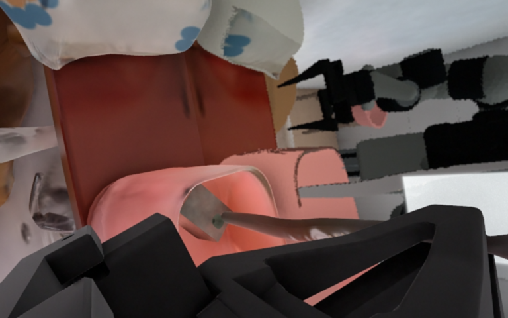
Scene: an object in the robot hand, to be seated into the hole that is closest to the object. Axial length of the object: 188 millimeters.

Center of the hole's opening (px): [218, 221]
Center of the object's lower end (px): [226, 216]
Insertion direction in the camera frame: [-0.70, 0.09, 0.71]
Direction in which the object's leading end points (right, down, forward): [-0.52, 0.09, 0.85]
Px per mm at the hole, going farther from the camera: 1.1
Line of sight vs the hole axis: 37°
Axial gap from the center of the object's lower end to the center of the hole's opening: 6.9 mm
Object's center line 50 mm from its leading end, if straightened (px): [279, 221]
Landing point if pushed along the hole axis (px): [220, 216]
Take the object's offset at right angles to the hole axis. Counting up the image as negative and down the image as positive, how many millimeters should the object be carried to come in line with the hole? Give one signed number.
+3.6 mm
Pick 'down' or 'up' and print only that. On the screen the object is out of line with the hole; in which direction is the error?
up
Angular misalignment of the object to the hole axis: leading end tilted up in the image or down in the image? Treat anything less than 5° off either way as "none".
none
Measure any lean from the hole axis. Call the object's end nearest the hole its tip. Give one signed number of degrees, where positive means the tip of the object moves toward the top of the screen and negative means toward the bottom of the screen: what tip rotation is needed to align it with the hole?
-3
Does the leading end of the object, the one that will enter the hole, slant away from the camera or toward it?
away
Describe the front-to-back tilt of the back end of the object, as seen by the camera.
Leaning toward the camera
